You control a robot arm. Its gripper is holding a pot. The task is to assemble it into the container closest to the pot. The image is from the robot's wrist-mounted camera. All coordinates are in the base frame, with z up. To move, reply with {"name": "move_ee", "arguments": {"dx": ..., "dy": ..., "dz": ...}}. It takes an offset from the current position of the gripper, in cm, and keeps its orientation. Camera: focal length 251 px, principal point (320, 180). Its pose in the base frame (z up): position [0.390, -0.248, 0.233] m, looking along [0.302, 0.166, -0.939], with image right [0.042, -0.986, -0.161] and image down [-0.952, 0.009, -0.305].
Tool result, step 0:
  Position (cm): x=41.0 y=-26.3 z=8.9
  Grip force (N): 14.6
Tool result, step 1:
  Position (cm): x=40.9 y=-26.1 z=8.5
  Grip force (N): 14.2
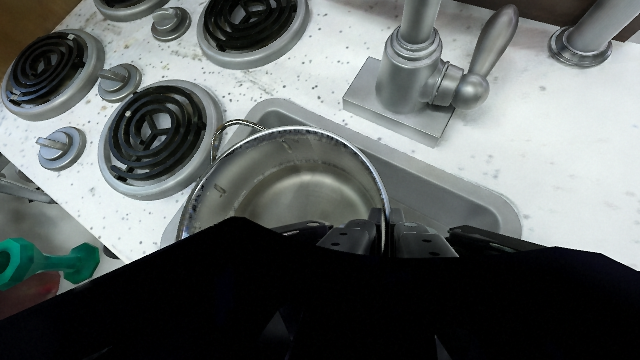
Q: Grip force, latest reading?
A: 14.2 N
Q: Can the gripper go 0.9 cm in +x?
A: {"name": "move_ee", "arguments": {"dx": 0.9, "dy": 0.0, "dz": 0.0}}
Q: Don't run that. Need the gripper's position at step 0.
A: x=41.0 y=-26.3 z=8.9
